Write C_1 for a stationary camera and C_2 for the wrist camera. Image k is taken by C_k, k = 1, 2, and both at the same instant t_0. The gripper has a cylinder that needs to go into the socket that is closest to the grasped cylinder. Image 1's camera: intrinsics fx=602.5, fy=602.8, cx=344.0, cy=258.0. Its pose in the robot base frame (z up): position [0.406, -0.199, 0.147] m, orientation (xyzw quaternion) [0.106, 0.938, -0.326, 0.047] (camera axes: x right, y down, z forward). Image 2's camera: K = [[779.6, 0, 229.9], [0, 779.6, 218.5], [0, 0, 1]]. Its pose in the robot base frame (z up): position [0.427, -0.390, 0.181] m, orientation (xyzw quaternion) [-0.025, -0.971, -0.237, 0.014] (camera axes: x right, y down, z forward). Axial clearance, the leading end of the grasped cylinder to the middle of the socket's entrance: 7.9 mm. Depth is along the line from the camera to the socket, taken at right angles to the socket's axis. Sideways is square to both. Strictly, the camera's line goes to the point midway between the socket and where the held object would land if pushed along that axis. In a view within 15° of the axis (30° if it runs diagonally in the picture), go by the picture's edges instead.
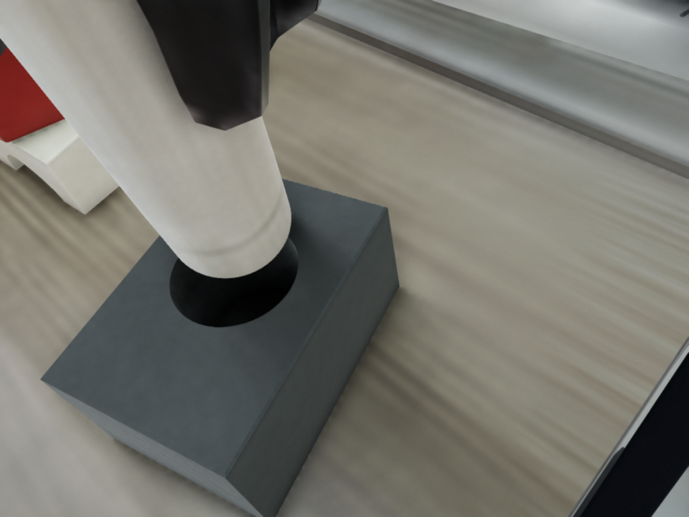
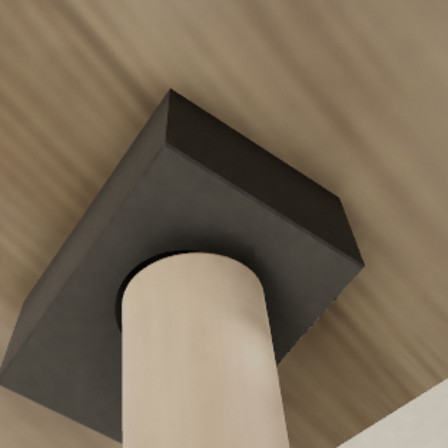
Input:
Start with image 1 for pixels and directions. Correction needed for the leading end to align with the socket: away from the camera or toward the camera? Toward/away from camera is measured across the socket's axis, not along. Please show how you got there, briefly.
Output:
Image 1: leading end at x=230, y=222, socket at x=233, y=270
Image 2: leading end at x=193, y=299, socket at x=186, y=311
Let g be the gap along the axis, d the offset away from image 1's camera, and s the offset to the right in image 1
s ≈ 4.4 mm
In image 1 it looks 10.7 mm out along the axis: 0.66 g + 0.75 d - 0.02 s = 10.7
In image 2 it looks -2.6 mm out along the axis: 0.56 g - 0.77 d - 0.3 s = -2.6
Solving: g = 7.9 mm, d = 7.4 mm
Final answer: toward
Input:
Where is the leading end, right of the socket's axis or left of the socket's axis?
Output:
right
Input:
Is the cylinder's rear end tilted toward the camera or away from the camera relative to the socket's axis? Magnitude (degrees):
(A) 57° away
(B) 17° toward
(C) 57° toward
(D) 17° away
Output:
B
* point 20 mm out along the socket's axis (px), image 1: x=205, y=216
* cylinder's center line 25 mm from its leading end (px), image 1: x=202, y=168
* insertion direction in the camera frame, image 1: [0.16, 0.60, 0.78]
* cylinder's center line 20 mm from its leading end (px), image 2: x=201, y=378
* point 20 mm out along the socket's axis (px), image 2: x=185, y=367
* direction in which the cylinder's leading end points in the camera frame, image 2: [-0.11, -0.69, 0.72]
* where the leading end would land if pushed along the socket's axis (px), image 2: x=193, y=279
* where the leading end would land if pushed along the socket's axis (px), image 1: x=239, y=242
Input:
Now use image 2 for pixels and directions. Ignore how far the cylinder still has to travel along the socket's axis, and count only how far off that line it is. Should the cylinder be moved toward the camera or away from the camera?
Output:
away from the camera
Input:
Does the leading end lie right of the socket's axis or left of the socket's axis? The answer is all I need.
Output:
right
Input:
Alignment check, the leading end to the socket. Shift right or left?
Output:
left
